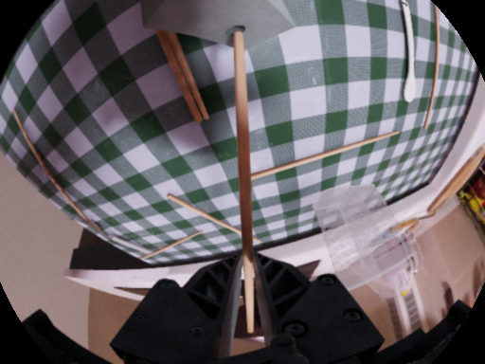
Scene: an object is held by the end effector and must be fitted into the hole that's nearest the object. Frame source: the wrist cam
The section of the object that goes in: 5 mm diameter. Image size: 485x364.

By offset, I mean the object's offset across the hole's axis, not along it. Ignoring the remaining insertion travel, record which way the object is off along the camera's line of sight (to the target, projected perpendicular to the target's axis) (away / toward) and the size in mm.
Toward, 1.8 mm
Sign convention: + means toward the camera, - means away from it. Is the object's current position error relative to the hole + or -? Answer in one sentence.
The error is +.
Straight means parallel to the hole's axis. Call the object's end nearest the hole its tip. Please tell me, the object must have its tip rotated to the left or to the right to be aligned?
To the left.
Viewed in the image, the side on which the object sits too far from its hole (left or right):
Right
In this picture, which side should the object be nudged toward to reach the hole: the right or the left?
It should be nudged toward the left.
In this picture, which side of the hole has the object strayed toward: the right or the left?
It has strayed toward the right.
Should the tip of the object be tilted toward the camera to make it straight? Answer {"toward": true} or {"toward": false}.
{"toward": false}
